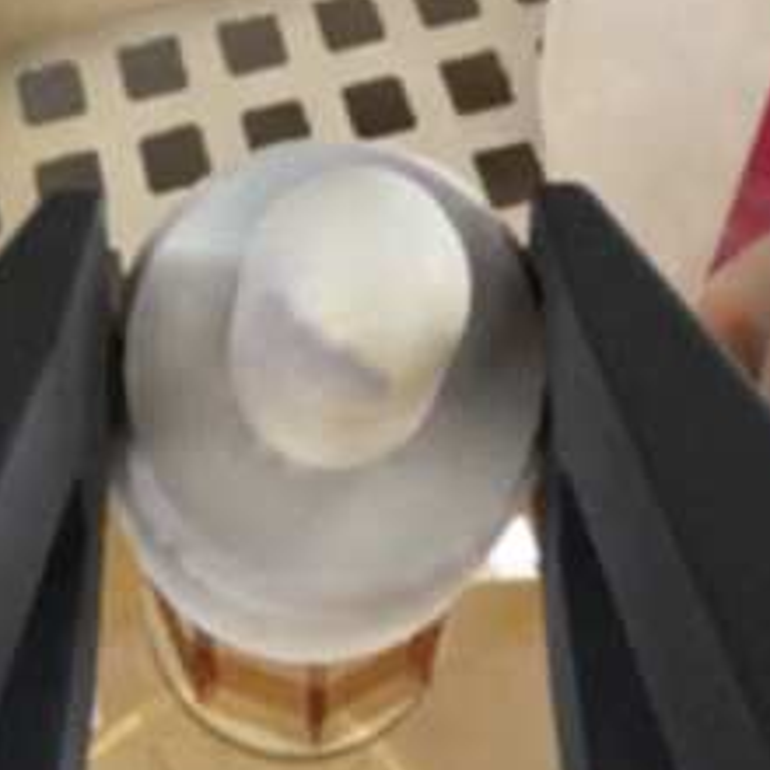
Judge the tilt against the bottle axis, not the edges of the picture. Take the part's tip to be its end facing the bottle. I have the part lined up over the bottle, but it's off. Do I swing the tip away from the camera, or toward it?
Toward the camera.

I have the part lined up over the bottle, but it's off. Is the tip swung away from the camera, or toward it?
Away from the camera.

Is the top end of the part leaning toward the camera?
Yes

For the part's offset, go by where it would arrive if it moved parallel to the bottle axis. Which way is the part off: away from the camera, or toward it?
away

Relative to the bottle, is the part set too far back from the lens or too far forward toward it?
Too far back from the lens, 3.1 mm.

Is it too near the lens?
No
